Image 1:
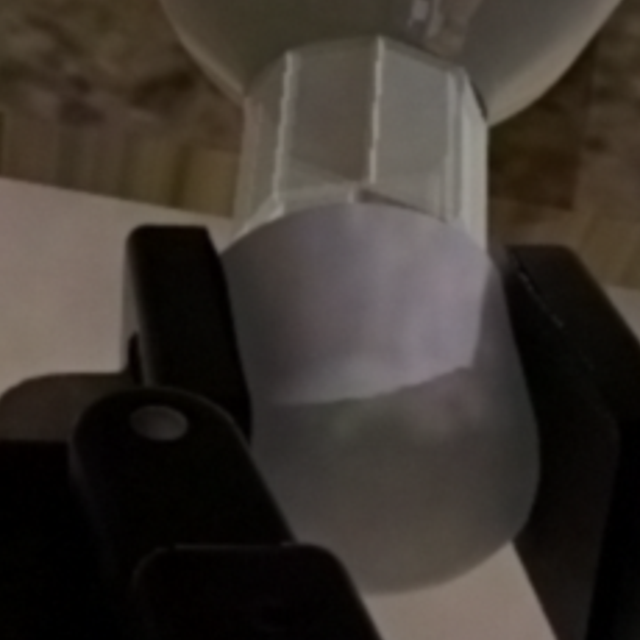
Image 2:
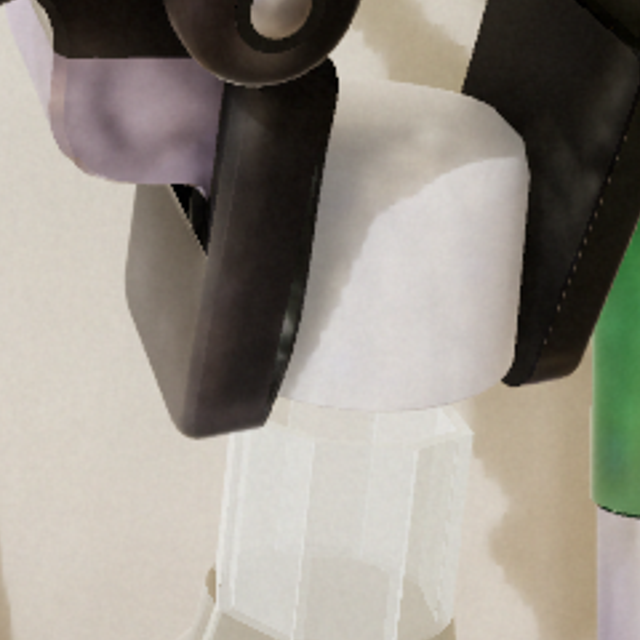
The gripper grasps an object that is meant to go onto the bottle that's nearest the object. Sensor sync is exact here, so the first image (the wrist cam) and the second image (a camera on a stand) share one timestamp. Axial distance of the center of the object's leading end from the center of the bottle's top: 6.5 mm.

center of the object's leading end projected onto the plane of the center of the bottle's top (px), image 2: (352, 408)
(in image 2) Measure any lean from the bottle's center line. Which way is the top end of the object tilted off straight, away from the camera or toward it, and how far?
Toward the camera, 13 degrees
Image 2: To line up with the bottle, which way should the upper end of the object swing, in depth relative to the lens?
Away from the lens
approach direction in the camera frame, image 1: [0.20, -0.74, 0.65]
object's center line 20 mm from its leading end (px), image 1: (374, 488)
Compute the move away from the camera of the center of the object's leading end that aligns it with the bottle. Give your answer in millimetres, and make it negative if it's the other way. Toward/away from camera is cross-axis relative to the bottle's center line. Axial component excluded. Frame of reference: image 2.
-0.7
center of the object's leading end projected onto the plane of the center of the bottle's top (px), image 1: (349, 262)
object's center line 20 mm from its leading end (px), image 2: (373, 136)
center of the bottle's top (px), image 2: (350, 410)
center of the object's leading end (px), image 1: (345, 319)
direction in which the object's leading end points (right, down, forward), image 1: [0.05, -0.62, 0.79]
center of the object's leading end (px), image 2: (359, 340)
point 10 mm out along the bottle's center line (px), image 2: (362, 306)
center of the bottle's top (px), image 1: (355, 259)
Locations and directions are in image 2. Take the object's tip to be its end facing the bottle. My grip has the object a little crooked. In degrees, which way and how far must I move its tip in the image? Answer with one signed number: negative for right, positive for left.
2°
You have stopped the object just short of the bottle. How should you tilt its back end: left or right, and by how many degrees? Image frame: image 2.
Right, 2°
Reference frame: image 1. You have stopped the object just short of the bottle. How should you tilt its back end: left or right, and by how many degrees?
Left, 10°
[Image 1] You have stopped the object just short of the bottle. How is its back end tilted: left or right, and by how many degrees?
Right, 10°
